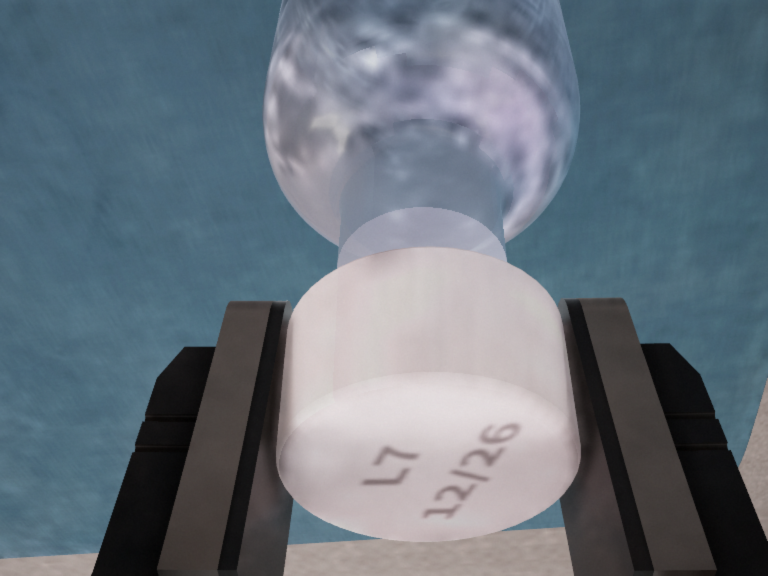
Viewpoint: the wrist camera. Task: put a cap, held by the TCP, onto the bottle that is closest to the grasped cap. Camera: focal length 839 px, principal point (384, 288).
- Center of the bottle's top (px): (422, 272)
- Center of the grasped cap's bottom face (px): (424, 343)
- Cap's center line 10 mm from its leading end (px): (426, 414)
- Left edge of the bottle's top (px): (336, 274)
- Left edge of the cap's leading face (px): (287, 347)
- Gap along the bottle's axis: 27.3 mm
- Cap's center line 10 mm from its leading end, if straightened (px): (426, 414)
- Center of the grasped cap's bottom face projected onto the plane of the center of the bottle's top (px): (420, 193)
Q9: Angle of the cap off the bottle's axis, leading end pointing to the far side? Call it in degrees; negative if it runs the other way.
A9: -1
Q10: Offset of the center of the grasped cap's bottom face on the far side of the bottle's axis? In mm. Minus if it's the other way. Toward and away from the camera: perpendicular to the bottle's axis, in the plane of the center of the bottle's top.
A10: -15.6
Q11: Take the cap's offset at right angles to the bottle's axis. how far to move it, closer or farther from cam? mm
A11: farther, 15.6 mm
